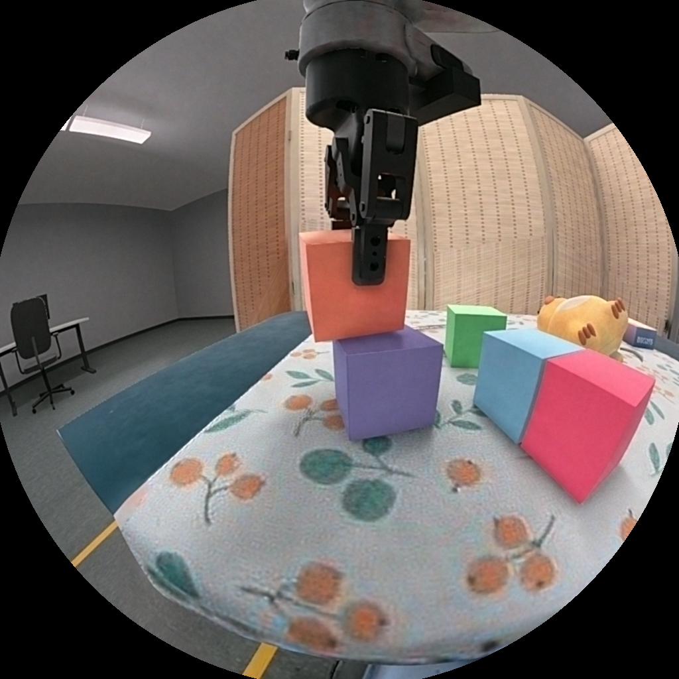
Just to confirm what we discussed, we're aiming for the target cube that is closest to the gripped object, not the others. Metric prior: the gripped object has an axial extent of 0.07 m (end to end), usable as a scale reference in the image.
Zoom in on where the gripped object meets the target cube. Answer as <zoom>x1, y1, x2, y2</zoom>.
<zoom>170, 160, 450, 440</zoom>
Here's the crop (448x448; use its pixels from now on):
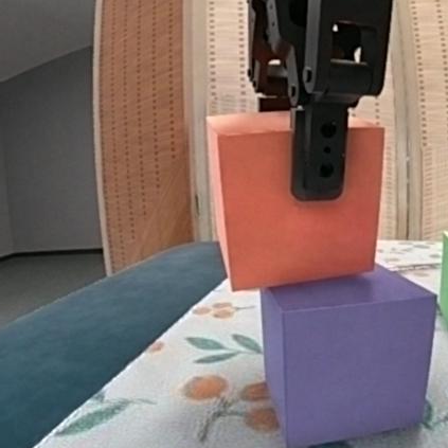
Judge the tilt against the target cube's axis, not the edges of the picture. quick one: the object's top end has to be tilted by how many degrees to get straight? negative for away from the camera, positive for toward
-16°
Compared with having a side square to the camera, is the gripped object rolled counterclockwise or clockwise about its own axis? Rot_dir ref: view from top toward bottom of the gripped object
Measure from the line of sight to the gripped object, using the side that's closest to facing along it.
Counterclockwise
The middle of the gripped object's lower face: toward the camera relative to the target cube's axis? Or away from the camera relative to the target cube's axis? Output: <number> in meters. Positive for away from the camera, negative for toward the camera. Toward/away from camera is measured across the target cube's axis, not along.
0.021
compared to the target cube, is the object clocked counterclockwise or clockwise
counterclockwise
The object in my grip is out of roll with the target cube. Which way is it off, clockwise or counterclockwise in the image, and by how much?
Counterclockwise, by 3°.
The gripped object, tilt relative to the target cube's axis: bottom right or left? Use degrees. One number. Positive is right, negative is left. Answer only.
-2
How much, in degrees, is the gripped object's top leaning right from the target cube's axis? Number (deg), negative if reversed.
2
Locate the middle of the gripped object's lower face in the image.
[287, 249]
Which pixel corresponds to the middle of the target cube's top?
[338, 280]
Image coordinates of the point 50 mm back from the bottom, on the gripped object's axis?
[285, 158]
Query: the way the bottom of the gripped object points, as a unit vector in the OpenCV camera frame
[0.04, 0.85, 0.53]
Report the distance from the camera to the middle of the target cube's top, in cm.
19.1 cm
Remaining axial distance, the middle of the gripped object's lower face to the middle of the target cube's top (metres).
0.012 m
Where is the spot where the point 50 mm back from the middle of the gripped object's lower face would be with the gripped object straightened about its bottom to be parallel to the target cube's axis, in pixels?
[283, 156]
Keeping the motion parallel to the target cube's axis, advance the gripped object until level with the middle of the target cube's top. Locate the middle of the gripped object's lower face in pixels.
[288, 271]
